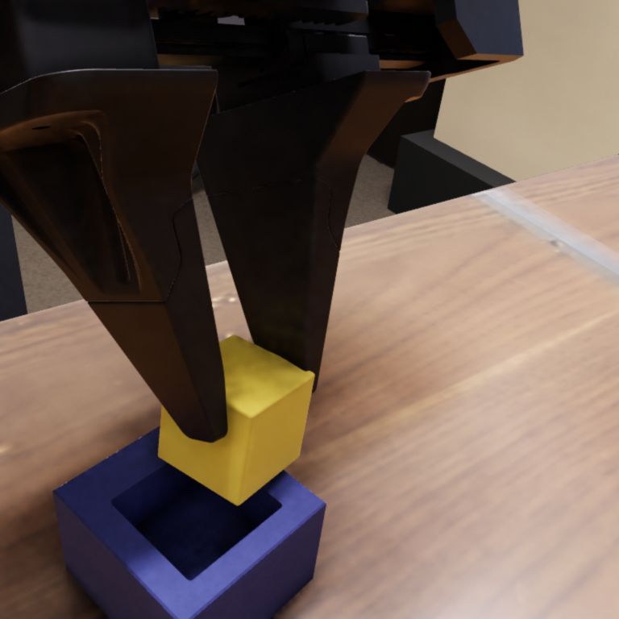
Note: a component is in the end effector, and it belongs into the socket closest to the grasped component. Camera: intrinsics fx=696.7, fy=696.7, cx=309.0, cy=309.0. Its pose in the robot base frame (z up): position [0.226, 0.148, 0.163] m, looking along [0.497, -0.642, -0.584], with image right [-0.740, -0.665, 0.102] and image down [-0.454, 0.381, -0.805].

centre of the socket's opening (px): (197,503)
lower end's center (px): (230,457)
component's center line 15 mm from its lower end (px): (237,405)
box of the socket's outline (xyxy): [108, 439, 283, 582]
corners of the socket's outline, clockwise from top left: (108,501), (203,439), (283,505), (189,582)
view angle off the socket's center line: 38°
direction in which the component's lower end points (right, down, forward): [-0.16, 0.89, 0.43]
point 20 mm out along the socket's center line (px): (198,443)
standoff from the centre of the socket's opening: 3.0 mm
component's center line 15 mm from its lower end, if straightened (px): (232,412)
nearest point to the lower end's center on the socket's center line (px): (197,495)
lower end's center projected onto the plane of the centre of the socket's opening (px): (229,465)
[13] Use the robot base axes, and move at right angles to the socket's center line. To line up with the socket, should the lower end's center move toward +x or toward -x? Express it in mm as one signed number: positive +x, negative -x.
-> -3.3
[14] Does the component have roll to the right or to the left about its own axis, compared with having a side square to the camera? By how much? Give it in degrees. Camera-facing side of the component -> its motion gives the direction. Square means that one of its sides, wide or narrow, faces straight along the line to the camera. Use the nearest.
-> 34° left
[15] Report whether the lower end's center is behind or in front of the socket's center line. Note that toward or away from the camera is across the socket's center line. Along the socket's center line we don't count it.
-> behind
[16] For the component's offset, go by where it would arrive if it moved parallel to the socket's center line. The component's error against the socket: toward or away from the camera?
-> Away
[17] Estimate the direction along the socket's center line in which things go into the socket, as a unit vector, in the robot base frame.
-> [0.00, 0.00, -1.00]
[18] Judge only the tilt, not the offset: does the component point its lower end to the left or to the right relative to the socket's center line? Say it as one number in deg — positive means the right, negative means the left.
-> -4
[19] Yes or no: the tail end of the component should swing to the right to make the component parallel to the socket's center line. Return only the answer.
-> no
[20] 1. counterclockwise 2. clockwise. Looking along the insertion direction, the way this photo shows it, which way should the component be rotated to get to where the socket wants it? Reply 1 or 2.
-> 2
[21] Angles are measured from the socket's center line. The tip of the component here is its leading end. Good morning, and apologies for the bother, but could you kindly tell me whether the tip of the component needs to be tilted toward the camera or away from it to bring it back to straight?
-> Away
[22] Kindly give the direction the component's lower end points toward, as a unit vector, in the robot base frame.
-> [-0.07, 0.17, -0.98]
